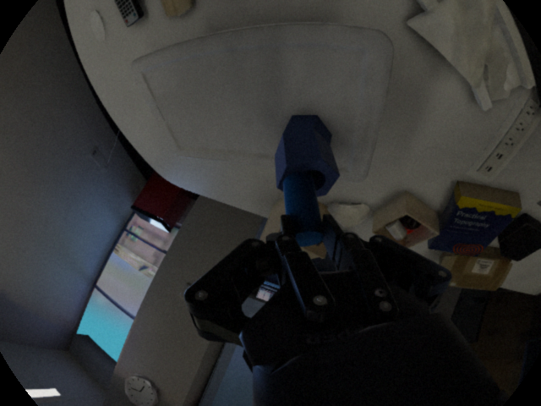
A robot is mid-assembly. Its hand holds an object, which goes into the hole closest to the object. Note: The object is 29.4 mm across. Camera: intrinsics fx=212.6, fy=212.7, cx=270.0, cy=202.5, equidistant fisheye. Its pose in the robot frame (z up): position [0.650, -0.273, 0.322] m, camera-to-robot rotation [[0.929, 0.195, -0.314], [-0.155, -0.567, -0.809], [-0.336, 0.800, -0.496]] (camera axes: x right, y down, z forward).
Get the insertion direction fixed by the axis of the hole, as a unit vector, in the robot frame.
[-0.37, 0.00, -0.93]
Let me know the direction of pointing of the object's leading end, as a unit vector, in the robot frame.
[-0.37, 0.02, -0.93]
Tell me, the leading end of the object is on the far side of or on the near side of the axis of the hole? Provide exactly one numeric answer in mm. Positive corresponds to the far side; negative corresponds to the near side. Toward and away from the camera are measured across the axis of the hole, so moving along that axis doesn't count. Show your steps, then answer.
Leading end at (298, 182), hole at (308, 182)
Gap along the axis ≈ 1.8 mm
Pushed straight in, it lands at (298, 181)
Its miss has a component of 2.5 px to the near side
Scale that way ≈ 0.67 px/mm
Offset = 2.5 / 0.67 = 3.7 mm
Final answer: -3.7
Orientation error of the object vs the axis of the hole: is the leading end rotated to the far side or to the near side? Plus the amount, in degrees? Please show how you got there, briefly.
If it were straight, the object would be seen about 50° from end-on
It's seen about 51° from end-on
Its rear end leans 51 - 50 = 1° to the far side, so its leading end points to the near side
Final answer: near side, 1 degree
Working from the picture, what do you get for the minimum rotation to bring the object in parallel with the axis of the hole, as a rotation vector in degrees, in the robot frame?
[-1, 0, 0]
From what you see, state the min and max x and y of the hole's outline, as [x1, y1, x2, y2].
[290, 169, 325, 192]
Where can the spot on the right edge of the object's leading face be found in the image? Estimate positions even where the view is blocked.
(313, 180)
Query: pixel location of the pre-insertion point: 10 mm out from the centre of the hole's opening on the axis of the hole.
(309, 190)
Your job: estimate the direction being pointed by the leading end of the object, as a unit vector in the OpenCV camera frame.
[-0.04, -0.82, 0.56]
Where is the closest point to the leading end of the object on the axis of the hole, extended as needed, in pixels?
(308, 183)
